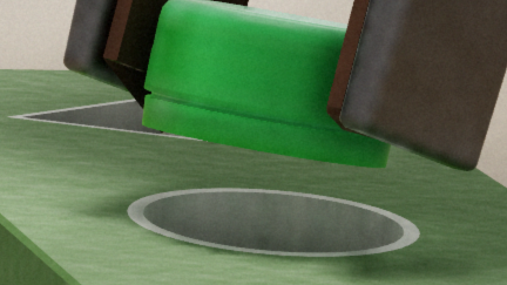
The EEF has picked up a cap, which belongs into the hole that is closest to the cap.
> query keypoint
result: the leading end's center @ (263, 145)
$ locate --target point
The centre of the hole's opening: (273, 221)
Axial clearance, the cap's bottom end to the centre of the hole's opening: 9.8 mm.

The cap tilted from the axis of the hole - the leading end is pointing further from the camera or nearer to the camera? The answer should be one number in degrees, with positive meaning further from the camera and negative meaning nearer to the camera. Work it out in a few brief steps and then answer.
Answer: Leading end at (263, 145)
10 mm back along its center line: (278, 61)
If it were straight, that would be at (270, 62)
The difference has a component of 2.6 px further from the camera
At about 1.63 px/mm, that's 2.6 / 1.63 = 1.6 mm
Its top leans asin(1.6 / 10) = 9° that way, so its leading end points nearer to the camera
=> -9

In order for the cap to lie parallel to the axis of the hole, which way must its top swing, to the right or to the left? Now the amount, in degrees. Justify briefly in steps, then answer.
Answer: Leading end at (263, 145)
10 mm back along its center line: (278, 61)
If it were straight, that would be at (270, 62)
The difference has a component of 8.0 px to the right
At about 8.55 px/mm, that's 8.0 / 8.55 = 0.9 mm
Its top leans asin(0.9 / 10) = 5° that way, so its leading end points to the left
=> 5° left

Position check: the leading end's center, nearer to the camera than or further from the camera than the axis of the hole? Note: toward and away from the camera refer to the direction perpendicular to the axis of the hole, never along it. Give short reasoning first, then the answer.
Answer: Leading end at (263, 145), hole at (273, 221)
Gap along the axis ≈ 9.8 mm
Pushed straight in, it lands at (257, 226)
Its miss has a component of 6.6 px nearer to the camera
Scale that way ≈ 1.87 px/mm
Offset = 6.6 / 1.87 = 3.5 mm
=> nearer

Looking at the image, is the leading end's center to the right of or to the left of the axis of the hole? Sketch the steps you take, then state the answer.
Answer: Leading end at (263, 145), hole at (273, 221)
Gap along the axis ≈ 9.8 mm
Pushed straight in, it lands at (257, 226)
Its miss has a component of 15.7 px to the left
Scale that way ≈ 8.5 px/mm
Offset = 15.7 / 8.5 = 1.8 mm
=> left

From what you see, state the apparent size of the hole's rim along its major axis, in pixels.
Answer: 262

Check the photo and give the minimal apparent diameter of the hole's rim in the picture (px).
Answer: 57

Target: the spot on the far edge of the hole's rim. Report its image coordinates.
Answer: (275, 193)

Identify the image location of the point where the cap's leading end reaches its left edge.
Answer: (141, 123)

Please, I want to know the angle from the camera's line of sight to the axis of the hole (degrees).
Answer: 77

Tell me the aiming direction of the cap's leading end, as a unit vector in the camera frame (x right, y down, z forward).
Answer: [-0.17, 0.98, 0.00]
